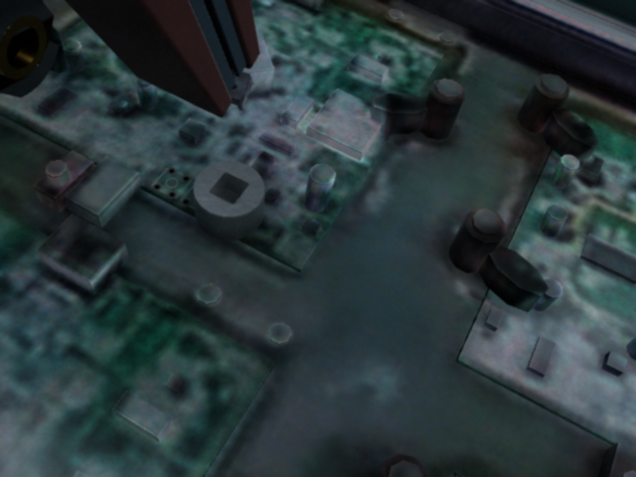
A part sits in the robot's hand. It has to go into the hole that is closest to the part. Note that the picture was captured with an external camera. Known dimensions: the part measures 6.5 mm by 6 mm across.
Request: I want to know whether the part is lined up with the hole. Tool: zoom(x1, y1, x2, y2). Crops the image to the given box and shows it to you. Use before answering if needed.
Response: zoom(150, 30, 340, 220)
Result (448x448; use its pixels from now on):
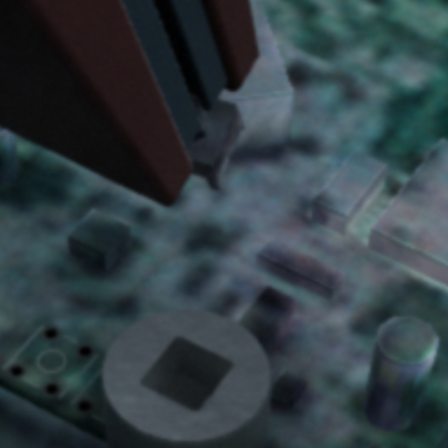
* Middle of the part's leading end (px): [204, 150]
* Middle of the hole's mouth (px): [187, 373]
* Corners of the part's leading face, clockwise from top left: [191, 110], [244, 126], [218, 190], [164, 174]
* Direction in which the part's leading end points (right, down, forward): [0.09, 0.22, 0.97]
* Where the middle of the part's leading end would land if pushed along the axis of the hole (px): [204, 326]
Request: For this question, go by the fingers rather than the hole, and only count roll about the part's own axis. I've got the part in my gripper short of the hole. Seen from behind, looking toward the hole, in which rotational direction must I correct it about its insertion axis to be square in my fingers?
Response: Clockwise
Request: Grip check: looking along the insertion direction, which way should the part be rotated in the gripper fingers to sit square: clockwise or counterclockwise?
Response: Clockwise
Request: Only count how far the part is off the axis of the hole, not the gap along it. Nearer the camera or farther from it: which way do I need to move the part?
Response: Nearer the camera.
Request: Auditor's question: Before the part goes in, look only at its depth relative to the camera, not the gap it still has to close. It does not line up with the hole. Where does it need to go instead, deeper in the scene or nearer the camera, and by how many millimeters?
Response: Nearer the camera, 6.2 mm
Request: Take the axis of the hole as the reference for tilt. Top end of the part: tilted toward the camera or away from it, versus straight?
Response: Toward
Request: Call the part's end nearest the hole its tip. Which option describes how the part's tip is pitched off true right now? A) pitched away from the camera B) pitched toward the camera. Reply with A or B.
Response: A
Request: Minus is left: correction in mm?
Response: -1.8 mm
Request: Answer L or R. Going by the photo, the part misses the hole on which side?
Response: R
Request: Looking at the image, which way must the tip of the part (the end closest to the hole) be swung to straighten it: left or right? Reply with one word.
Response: left
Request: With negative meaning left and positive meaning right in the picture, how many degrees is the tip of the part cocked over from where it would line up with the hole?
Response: 12°
